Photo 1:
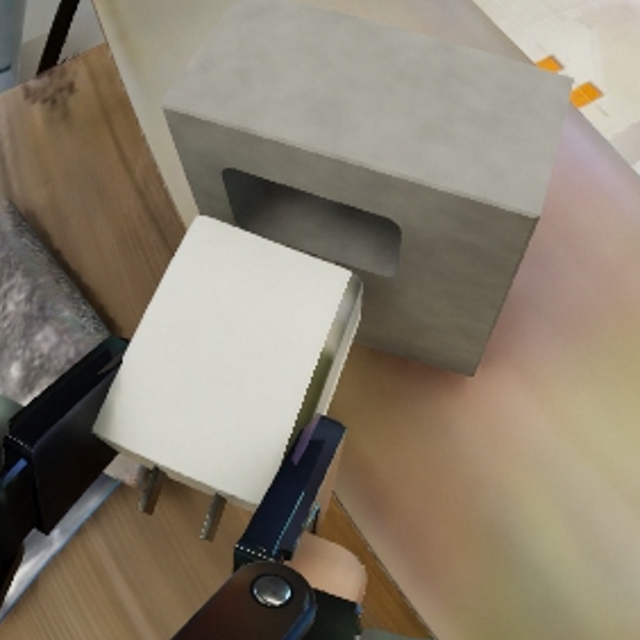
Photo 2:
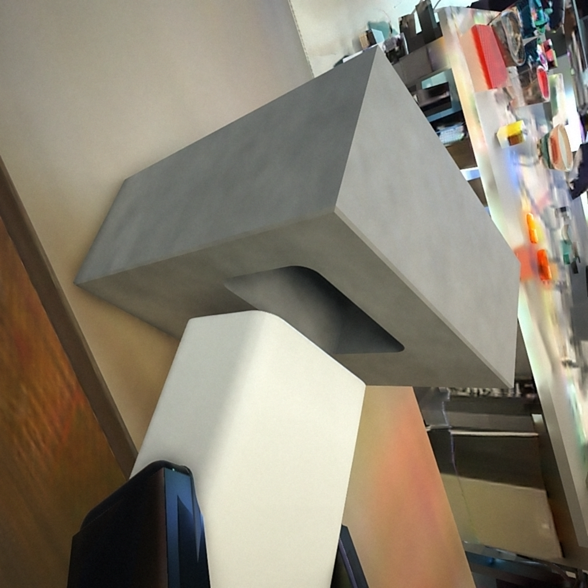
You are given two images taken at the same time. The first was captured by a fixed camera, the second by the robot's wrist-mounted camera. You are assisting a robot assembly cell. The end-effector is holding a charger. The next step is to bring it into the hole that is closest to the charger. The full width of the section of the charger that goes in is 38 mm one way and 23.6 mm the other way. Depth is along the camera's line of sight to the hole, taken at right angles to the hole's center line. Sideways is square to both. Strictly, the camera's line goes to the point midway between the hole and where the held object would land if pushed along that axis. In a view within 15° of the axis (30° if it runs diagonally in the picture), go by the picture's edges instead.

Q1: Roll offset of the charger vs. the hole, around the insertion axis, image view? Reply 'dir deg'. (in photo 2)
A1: cw 2
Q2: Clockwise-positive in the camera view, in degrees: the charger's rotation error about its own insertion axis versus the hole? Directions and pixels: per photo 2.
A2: 2°
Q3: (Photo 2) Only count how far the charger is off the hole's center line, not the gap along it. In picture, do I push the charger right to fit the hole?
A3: Yes
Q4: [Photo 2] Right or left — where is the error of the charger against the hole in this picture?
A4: Left
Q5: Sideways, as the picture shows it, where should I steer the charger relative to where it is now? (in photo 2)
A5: Further right
